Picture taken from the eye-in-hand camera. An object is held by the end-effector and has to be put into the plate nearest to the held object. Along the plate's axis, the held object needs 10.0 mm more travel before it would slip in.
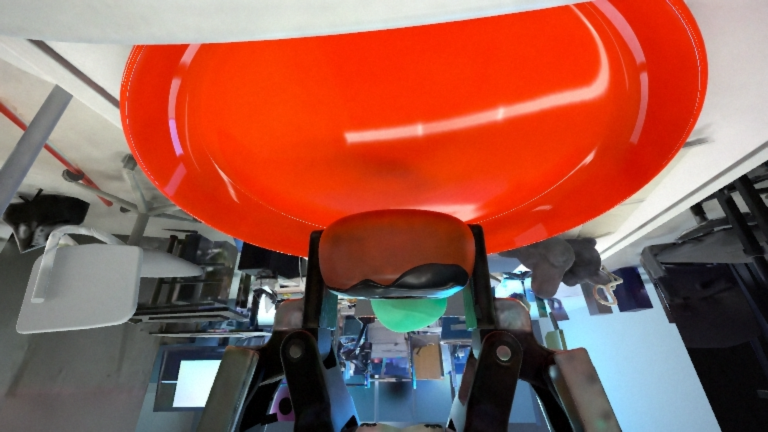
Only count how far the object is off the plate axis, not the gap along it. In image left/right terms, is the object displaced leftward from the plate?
Yes

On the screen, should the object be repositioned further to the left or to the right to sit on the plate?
It should be repositioned further to the right.

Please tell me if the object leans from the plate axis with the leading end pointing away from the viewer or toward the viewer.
toward

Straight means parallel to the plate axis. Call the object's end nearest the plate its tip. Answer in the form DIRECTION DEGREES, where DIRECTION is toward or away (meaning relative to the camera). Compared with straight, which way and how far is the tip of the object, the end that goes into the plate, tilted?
toward 9

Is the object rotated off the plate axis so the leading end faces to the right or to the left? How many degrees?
0°

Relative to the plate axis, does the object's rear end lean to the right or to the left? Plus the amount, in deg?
0°

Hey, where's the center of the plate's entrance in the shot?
(400, 203)

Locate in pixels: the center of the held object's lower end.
(395, 227)

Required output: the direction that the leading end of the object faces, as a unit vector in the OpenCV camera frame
[-0.01, -0.96, 0.28]

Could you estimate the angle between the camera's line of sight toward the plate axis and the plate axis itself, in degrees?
62°

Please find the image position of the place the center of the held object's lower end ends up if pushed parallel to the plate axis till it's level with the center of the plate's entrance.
(394, 205)

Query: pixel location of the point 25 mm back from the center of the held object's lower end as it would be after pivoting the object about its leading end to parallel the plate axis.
(397, 288)
